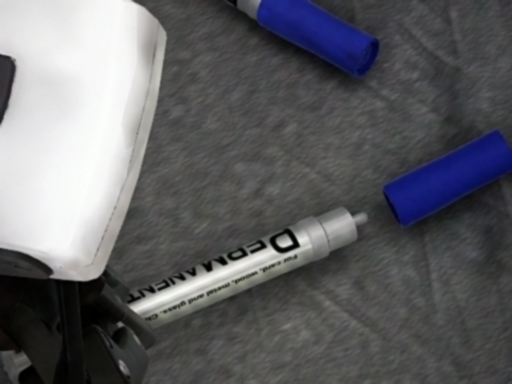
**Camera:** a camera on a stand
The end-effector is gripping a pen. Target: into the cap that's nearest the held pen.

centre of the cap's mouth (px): (391, 207)
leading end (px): (367, 215)
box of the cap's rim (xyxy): [382, 189, 401, 225]
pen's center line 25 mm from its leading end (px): (304, 242)
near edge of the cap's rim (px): (393, 206)
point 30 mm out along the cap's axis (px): (315, 246)
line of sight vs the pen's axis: 70 degrees
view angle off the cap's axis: 85 degrees
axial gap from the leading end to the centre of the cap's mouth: 9 mm
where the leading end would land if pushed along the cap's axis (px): (390, 203)
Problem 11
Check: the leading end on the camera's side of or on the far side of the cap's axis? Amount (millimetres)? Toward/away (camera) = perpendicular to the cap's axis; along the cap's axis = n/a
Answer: Can't tell exactly from this view: probably between 5 mm to the camera's side and 13 mm to the far side. I'd look again from closer, or from another side.
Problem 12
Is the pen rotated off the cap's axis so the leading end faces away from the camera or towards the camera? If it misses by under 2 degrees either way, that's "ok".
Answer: away
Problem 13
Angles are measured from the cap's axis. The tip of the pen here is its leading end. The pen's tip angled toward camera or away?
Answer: away
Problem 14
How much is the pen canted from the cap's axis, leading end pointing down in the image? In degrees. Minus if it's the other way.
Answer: 4
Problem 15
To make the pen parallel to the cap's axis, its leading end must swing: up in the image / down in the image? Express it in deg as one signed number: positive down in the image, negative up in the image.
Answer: -4
